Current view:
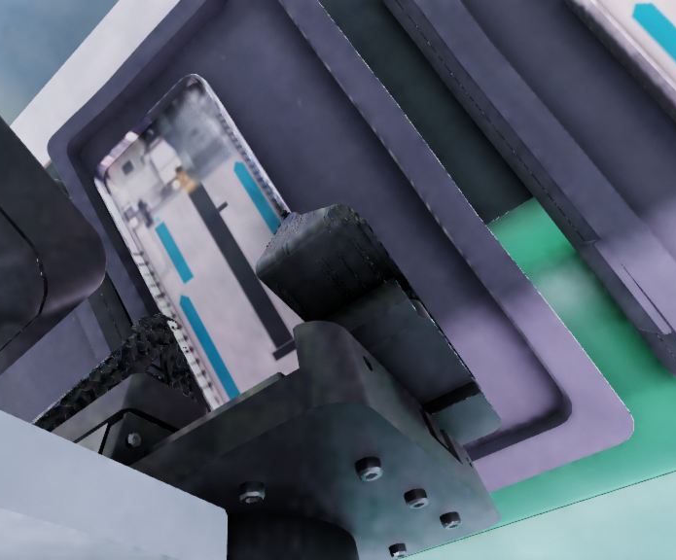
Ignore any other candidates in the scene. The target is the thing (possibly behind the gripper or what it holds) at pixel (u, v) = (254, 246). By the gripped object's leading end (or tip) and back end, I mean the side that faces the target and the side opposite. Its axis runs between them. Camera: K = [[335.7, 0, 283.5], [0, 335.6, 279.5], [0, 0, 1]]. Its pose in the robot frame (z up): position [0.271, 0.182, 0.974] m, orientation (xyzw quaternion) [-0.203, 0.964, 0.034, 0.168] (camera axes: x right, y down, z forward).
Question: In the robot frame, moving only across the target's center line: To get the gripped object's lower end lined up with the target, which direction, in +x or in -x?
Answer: -x
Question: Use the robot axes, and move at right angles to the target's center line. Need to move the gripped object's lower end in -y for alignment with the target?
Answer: yes
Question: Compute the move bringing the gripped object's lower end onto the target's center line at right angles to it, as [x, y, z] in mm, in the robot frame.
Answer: [-6.9, -13.4, 0.0]
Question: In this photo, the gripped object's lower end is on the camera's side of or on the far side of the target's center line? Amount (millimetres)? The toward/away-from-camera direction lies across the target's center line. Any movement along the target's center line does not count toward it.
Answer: far side, 10 mm
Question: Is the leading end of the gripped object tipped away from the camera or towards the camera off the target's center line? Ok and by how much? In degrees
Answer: towards, 1°
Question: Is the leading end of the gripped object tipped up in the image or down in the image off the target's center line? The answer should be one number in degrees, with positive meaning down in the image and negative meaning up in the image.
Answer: 0
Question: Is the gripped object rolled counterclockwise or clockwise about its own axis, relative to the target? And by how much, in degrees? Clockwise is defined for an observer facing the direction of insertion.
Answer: 0°
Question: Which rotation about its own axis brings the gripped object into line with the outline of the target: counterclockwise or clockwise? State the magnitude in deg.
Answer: 0°
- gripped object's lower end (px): (228, 267)
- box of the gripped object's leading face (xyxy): [101, 74, 409, 472]
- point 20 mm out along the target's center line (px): (232, 241)
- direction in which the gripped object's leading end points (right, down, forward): [0.35, 0.00, 0.94]
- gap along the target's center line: 2 mm
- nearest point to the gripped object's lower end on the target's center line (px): (251, 245)
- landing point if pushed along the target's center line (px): (231, 267)
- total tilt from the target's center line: 1°
